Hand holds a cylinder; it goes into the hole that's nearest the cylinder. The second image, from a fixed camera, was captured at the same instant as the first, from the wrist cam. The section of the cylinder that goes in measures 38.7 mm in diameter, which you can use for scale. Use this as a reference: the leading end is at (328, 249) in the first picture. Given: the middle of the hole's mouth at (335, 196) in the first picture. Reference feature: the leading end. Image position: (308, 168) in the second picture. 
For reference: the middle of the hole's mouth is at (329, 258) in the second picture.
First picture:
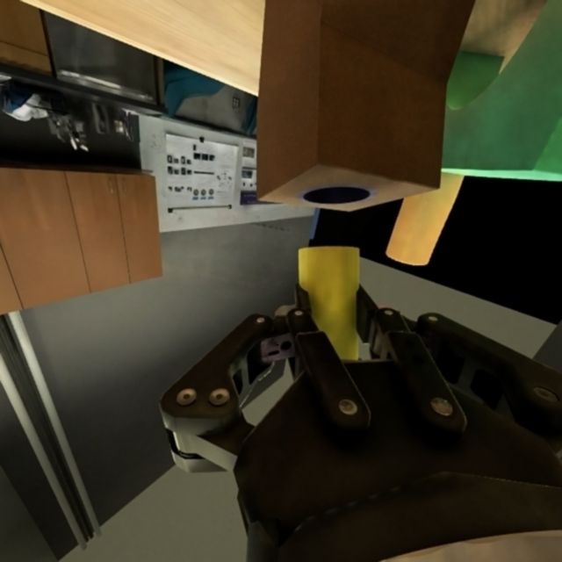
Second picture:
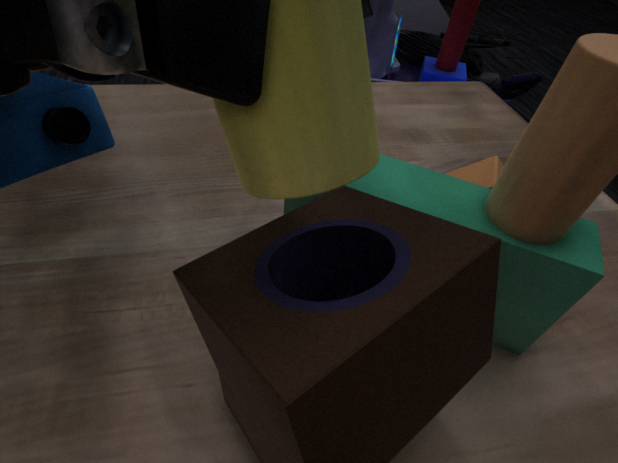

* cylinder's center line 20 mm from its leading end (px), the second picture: (291, 92)

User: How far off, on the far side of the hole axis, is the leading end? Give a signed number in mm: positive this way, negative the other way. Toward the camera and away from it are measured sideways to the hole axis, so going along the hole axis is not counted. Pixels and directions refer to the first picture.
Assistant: 0.3

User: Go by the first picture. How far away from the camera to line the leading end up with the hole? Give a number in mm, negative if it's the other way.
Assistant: -0.3
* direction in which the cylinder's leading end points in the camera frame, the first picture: [0.00, -1.00, -0.04]
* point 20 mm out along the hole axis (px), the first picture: (334, 229)
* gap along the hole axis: 32.7 mm

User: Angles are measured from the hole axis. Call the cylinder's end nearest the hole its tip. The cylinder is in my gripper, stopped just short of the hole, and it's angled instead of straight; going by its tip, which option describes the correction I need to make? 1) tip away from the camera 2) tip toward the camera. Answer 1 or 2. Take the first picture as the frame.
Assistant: 2

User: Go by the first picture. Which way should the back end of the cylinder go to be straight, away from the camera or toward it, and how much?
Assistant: Away from the camera, 2.7 degrees.

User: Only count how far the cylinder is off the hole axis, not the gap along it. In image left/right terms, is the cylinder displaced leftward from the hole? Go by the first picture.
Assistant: Yes

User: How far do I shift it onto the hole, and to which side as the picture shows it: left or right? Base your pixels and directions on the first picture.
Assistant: 3.8 mm to the right
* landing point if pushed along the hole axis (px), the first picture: (329, 196)
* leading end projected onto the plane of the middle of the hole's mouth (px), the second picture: (327, 265)
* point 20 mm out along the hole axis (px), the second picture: (319, 203)
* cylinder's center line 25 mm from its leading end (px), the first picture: (327, 288)
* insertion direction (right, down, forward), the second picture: [0.18, 0.85, 0.50]

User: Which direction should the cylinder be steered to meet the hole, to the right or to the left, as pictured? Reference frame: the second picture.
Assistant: It should be steered to the right.

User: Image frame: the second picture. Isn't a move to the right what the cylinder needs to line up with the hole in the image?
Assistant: Yes
